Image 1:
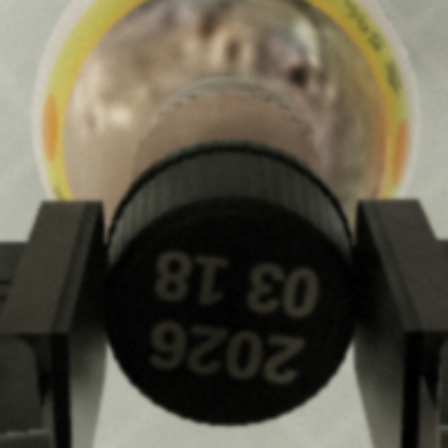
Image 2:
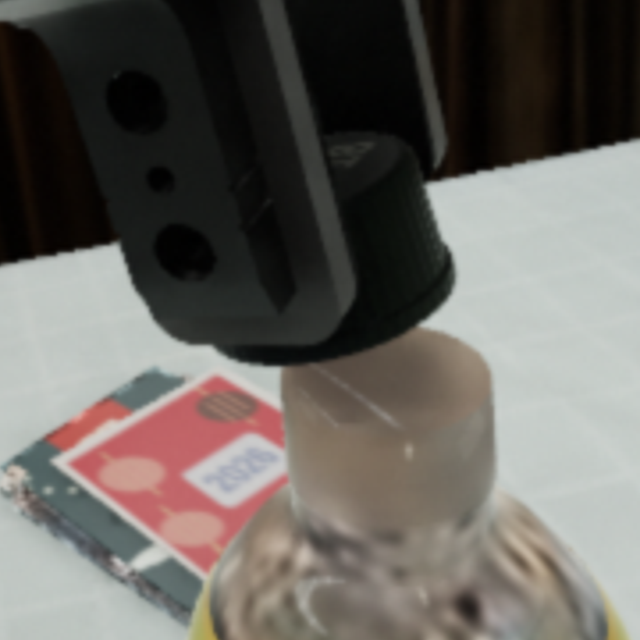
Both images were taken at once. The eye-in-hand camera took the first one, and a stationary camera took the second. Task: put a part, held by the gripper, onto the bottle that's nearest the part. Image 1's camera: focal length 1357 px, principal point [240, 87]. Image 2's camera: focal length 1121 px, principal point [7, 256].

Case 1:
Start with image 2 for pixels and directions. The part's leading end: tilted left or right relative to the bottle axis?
Right

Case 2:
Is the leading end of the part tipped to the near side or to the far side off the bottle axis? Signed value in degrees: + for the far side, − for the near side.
-3.7

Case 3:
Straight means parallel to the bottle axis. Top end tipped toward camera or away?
away

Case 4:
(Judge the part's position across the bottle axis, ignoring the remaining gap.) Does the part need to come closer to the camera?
Yes.

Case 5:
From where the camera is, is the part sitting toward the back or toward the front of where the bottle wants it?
back
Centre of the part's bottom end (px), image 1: [229, 254]
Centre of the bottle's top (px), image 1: [226, 189]
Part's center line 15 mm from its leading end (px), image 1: [231, 312]
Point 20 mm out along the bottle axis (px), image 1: [227, 221]
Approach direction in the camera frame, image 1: [-0.02, -0.11, 0.99]
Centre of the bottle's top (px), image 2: [382, 375]
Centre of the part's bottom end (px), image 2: [326, 301]
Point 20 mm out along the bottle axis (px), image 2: [375, 231]
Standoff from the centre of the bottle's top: 10 mm
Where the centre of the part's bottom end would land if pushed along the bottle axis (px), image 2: [332, 369]
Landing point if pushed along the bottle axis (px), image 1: [228, 236]
